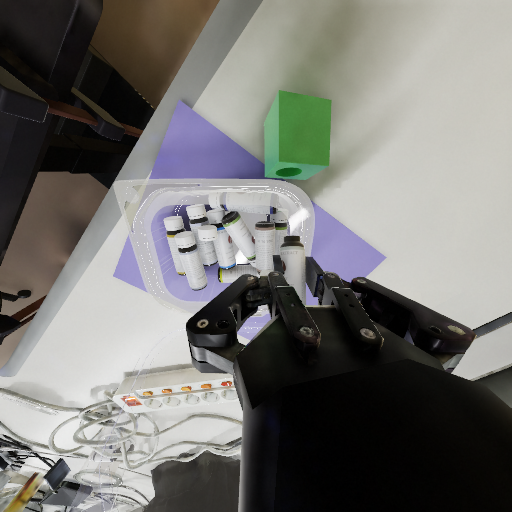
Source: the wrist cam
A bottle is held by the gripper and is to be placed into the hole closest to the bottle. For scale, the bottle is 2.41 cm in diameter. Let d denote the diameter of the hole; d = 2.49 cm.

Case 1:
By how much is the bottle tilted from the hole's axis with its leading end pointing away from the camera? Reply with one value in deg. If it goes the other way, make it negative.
14.2
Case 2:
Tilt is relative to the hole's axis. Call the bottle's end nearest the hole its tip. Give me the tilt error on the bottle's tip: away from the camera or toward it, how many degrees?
Away from the camera, 14.2°
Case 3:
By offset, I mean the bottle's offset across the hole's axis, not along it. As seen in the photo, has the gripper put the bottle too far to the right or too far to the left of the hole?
It has put it too far to the right.
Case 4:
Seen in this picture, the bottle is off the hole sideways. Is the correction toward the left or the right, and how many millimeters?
Toward the left, 3.7 mm
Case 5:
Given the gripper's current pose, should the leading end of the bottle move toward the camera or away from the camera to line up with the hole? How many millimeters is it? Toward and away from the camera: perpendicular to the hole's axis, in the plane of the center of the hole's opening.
Can't tell exactly from this view: somewhere between 0.0 mm and 12.0 mm away. I'd look again from closer, or from another side.
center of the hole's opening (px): (288,172)
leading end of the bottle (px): (291,237)
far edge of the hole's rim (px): (288,176)
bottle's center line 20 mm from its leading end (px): (292,257)
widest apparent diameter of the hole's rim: 27 px
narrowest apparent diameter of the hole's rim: 9 px
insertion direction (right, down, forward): [-0.01, -0.99, -0.12]
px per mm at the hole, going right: 1.1
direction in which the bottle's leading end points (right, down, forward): [0.01, -0.99, 0.13]
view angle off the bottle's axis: 76.7°
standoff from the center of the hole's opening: 61.7 mm
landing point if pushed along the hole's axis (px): (292,170)
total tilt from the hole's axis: 14.2°
